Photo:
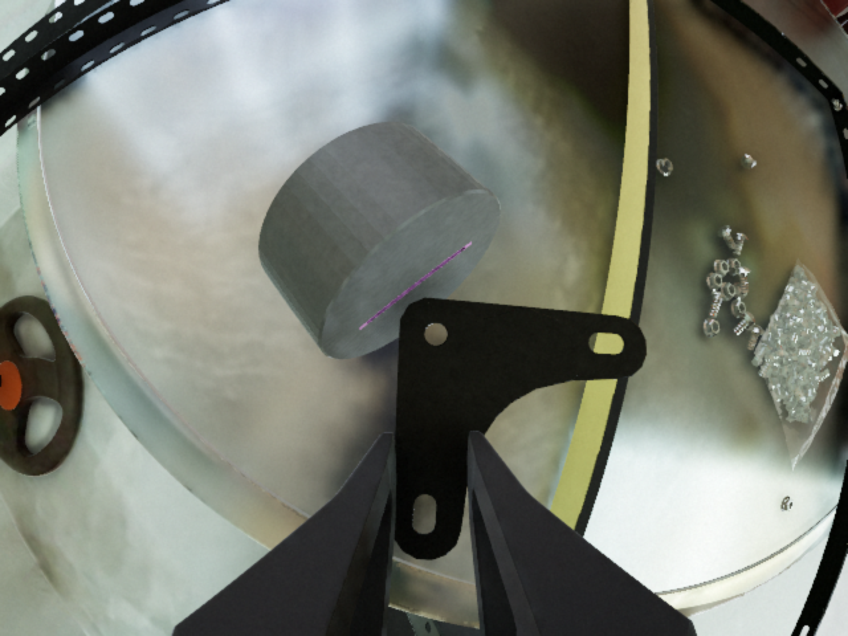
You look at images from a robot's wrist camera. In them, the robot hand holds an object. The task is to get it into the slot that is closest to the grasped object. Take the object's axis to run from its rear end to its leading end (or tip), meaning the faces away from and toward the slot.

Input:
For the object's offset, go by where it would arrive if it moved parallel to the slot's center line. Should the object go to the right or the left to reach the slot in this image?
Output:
The right
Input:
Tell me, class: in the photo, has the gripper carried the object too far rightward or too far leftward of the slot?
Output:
It has carried it too far leftward.
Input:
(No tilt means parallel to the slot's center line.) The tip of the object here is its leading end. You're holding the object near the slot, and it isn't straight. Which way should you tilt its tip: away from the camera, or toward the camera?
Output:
away
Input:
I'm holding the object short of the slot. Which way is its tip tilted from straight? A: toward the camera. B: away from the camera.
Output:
A
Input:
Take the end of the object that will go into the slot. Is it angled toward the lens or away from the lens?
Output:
Toward the lens
